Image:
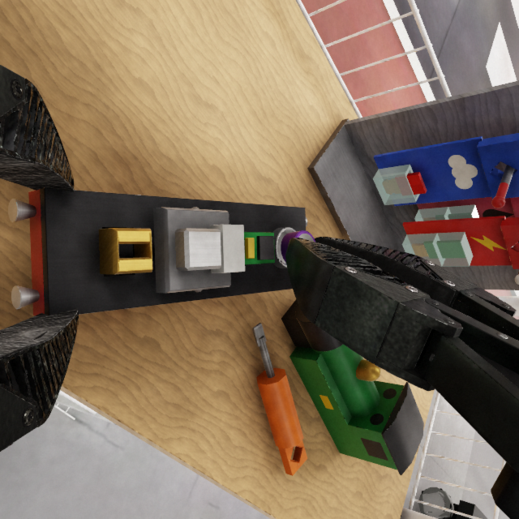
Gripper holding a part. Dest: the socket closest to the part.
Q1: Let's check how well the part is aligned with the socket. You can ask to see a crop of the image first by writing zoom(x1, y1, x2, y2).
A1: zoom(220, 200, 320, 300)
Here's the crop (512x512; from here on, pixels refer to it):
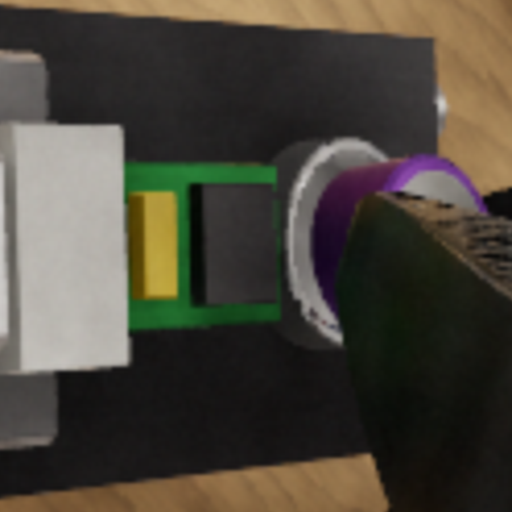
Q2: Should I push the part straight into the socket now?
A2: Not yet. Tilt the part's rear end 5 degrees down in the image and 4 degrees away from the camera, pivoting on its leading end. Shift the part 1.2 mm up in the image and 12.2 mm away from the camera. Then push it straight in.
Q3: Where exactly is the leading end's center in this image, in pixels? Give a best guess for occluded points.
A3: (366, 253)
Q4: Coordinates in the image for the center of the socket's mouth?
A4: (353, 242)
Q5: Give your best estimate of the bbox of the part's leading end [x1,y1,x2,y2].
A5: [306, 166, 424, 341]
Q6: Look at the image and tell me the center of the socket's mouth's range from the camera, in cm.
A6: 27.7 cm
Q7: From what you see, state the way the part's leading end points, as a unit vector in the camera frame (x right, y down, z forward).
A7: [-0.69, 0.09, 0.72]
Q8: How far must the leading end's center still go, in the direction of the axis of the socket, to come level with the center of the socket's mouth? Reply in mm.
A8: 11.5 mm
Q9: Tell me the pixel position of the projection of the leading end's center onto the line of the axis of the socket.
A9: (437, 239)
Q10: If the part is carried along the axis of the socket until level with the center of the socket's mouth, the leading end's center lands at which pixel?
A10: (282, 256)
